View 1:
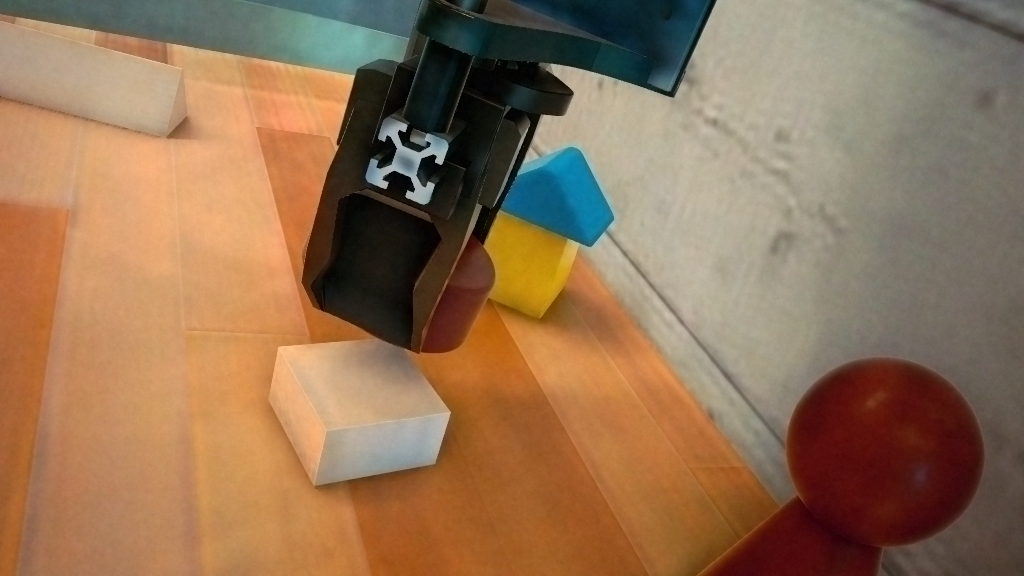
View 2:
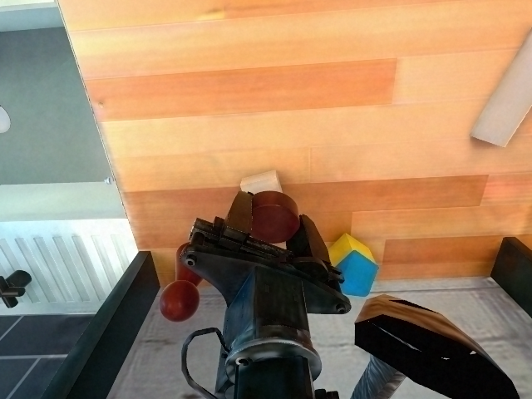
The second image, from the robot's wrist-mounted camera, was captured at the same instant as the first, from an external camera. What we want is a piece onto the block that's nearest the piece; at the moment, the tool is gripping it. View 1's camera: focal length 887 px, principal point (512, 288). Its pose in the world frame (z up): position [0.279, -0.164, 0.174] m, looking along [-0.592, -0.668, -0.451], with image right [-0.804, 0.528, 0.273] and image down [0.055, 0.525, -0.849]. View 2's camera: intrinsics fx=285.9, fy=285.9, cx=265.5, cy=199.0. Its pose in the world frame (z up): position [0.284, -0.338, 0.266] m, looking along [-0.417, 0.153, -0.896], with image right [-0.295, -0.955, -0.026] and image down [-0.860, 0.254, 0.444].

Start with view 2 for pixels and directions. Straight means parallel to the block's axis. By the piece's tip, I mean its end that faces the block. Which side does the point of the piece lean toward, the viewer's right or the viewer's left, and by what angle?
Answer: The viewer's right, 2°
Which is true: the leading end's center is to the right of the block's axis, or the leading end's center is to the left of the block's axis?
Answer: Right
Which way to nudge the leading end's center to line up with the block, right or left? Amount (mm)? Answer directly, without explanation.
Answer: 7 mm left
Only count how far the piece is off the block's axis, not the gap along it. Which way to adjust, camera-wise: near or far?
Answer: Near.
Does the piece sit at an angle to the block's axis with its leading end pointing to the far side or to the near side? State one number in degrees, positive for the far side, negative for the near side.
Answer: -16
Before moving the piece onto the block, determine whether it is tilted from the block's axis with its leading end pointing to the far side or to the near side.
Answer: Near side
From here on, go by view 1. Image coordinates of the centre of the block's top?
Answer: (364, 379)
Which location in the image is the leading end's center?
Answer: (385, 293)
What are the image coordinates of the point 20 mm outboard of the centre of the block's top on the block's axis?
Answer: (383, 302)
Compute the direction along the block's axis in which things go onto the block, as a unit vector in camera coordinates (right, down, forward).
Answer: [-0.27, 0.85, 0.45]
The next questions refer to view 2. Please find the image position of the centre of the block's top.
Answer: (263, 197)
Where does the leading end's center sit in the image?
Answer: (271, 210)
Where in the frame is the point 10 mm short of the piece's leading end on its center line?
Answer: (270, 220)
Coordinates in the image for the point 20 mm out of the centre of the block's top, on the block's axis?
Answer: (262, 209)
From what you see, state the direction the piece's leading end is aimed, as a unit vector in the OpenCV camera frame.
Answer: [0.07, -0.67, 0.74]
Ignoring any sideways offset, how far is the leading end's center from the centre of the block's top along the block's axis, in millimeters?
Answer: 18 mm
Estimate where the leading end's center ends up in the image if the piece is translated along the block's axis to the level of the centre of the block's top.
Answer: (271, 199)
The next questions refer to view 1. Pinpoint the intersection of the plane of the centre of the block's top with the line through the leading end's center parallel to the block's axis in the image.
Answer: (368, 361)
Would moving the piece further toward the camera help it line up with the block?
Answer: Yes
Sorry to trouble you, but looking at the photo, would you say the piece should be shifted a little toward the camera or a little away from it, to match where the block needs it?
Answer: toward
